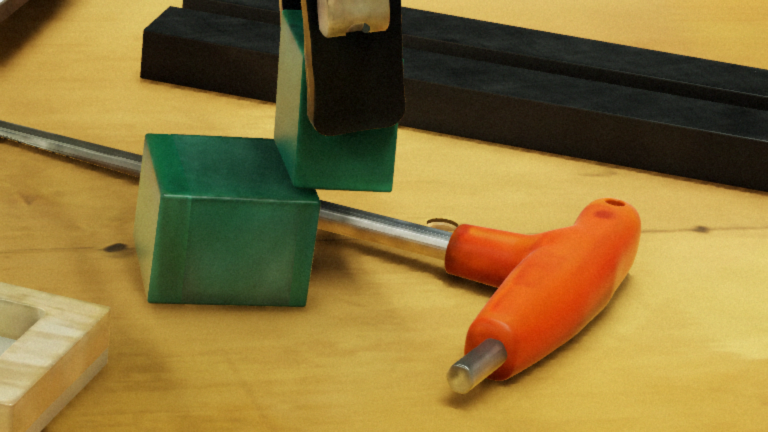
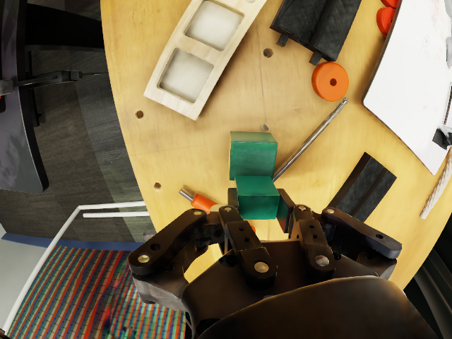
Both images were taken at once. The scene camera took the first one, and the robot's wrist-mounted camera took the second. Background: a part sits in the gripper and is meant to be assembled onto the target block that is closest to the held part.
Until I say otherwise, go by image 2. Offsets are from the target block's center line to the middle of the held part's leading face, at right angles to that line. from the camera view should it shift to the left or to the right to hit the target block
to the right
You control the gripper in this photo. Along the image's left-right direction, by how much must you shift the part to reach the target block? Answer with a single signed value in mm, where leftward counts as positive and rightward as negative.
-7 mm
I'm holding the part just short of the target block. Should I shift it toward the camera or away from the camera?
I should shift it toward the camera.
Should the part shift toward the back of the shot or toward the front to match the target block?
Toward the front
